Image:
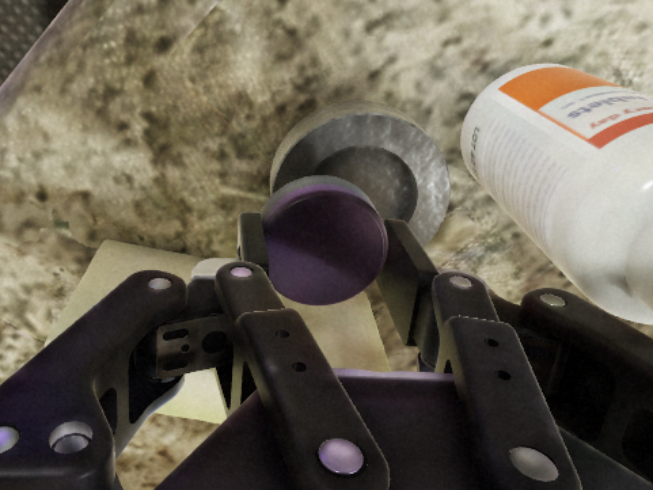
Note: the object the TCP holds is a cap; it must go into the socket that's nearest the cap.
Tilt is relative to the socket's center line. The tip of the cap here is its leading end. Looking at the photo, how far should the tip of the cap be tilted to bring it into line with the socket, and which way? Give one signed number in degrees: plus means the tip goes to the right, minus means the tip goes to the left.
4°
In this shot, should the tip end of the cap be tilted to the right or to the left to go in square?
It should be tilted to the right.
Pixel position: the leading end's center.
(316, 231)
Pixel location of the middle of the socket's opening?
(359, 199)
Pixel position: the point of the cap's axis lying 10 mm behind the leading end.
(321, 246)
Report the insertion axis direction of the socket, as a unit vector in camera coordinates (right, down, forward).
[0.04, -0.39, 0.92]
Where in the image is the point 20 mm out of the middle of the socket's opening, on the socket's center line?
(369, 224)
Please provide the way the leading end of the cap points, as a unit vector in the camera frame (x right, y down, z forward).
[-0.03, -0.38, 0.93]
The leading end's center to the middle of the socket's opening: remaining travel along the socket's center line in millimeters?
25.0 mm
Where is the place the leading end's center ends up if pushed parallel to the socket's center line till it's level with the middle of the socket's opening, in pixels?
(310, 199)
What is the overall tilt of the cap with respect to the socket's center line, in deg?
4 degrees
